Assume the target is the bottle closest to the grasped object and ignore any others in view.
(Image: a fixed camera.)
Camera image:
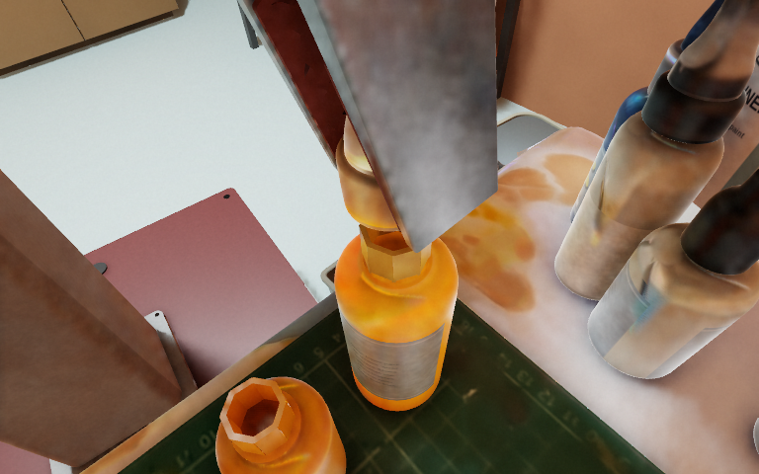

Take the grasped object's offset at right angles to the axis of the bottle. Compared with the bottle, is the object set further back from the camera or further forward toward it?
Further back
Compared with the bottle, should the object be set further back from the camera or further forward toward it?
Further forward
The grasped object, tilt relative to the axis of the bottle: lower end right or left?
right
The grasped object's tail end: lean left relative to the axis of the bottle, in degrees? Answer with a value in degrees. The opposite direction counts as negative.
3.3
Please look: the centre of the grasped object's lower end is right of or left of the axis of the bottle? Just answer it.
left
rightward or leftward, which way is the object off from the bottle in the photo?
leftward
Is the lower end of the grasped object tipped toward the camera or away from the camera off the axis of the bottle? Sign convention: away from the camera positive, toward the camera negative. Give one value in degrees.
2.9
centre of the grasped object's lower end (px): (392, 193)
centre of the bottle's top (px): (395, 226)
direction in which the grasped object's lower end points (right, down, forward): [0.10, 0.60, 0.80]
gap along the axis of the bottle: 7 mm
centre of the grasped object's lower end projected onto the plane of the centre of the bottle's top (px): (392, 214)
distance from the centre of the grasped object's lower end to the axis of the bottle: 4 mm
